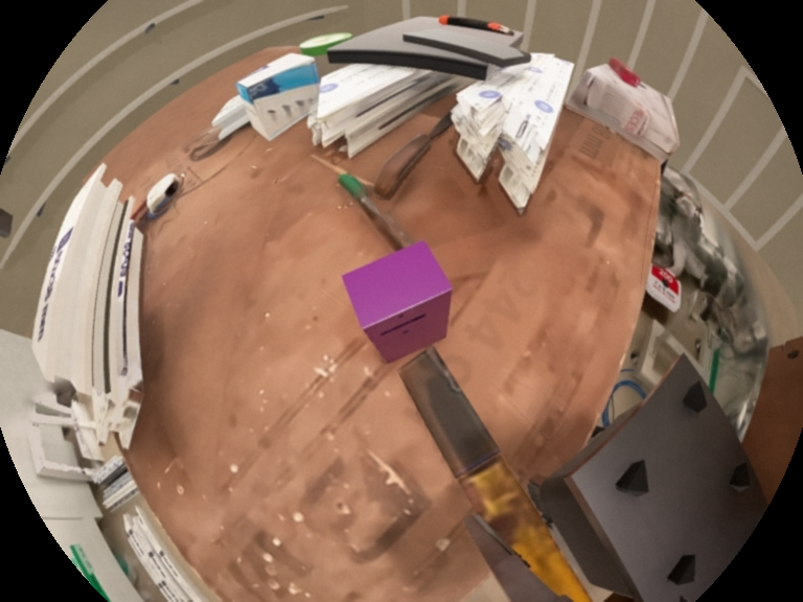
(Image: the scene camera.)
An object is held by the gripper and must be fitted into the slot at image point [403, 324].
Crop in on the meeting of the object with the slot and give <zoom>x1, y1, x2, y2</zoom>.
<zoom>270, 270, 540, 540</zoom>
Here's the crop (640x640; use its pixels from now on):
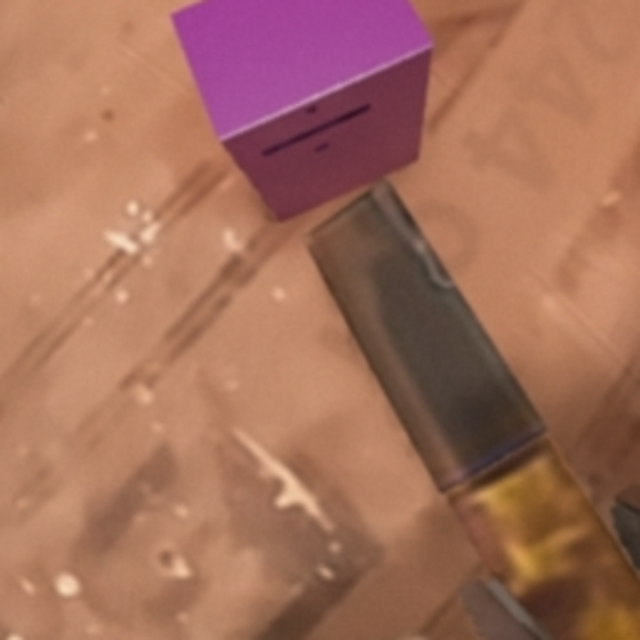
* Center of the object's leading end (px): (344, 208)
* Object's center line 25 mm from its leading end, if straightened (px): (393, 312)

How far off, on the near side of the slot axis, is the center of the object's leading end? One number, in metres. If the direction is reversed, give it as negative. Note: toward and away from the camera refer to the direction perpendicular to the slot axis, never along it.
-0.0083

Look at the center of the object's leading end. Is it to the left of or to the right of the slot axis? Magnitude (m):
0.0017 m left

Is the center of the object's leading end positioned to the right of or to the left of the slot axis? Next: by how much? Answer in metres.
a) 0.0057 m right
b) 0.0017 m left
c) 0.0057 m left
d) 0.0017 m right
b

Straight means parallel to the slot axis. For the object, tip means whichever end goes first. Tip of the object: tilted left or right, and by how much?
Left by 4°

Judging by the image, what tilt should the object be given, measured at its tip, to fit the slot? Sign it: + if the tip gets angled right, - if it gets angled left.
4°
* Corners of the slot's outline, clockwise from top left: (260, 151), (370, 103), (370, 109), (264, 157)
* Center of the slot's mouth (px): (316, 130)
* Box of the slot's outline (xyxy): [260, 103, 370, 157]
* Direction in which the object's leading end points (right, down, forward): [-0.41, -0.65, 0.64]

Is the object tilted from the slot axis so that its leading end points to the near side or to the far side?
Far side

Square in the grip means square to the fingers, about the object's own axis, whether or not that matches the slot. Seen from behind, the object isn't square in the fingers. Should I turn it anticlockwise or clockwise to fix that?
clockwise

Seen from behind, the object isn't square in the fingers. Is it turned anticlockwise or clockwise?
anticlockwise
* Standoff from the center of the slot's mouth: 0.0160 m
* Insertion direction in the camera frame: [-0.40, -0.82, 0.41]

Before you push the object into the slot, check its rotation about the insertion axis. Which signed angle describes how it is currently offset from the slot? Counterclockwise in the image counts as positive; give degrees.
+16°

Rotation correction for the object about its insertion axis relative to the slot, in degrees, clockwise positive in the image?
+16
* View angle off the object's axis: 61°
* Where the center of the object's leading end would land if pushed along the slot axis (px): (314, 145)
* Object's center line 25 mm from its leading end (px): (399, 302)
